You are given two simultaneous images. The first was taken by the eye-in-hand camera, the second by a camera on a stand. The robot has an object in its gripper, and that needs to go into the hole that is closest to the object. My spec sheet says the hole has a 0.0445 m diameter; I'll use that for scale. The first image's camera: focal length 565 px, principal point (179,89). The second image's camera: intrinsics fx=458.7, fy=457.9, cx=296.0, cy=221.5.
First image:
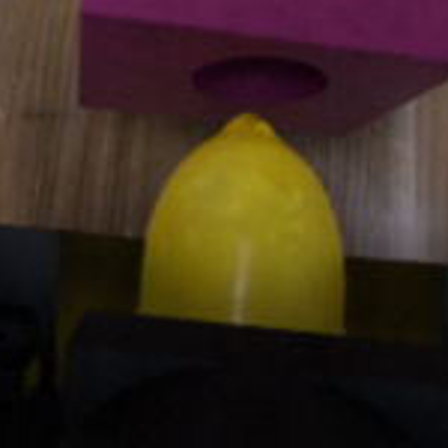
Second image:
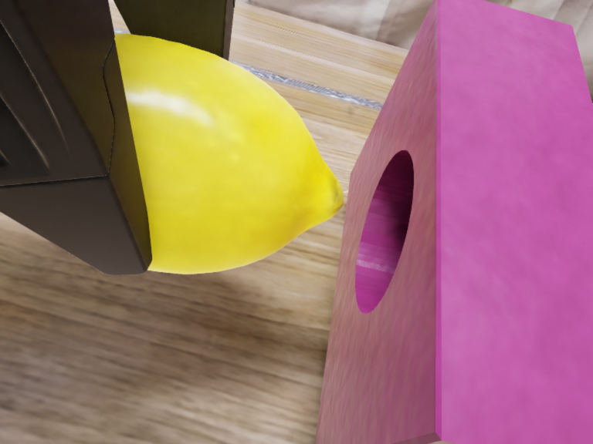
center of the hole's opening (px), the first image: (258,83)
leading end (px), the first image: (248,112)
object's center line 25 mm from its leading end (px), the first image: (245,192)
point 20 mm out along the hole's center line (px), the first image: (257,142)
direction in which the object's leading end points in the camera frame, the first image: [0.08, -0.95, 0.31]
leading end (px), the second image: (343,202)
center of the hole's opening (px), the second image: (380,231)
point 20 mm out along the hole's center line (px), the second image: (308,213)
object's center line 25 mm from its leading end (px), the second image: (251,180)
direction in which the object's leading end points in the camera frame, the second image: [0.97, 0.23, 0.03]
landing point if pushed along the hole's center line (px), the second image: (385,213)
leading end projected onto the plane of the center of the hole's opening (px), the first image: (249,78)
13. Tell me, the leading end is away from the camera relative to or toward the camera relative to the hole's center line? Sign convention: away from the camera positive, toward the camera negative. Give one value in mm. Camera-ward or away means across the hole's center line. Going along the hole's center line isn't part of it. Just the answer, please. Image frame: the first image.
-4
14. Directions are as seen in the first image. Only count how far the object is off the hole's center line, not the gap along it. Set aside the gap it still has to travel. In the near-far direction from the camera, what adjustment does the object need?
Move it farther from the camera.
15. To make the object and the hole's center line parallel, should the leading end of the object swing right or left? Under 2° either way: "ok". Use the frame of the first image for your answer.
ok
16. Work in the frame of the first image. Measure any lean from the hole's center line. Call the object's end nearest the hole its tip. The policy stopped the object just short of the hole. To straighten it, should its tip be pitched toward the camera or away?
Its tip should be pitched away from the camera.
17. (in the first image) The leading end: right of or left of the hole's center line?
left
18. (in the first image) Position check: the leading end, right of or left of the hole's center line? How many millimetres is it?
left, 3 mm
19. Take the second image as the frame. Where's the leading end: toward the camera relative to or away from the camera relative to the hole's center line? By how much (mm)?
0 mm
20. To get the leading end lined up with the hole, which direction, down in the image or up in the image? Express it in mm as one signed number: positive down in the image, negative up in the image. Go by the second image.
5
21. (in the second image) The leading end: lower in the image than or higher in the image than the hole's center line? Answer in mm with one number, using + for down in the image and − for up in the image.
-5
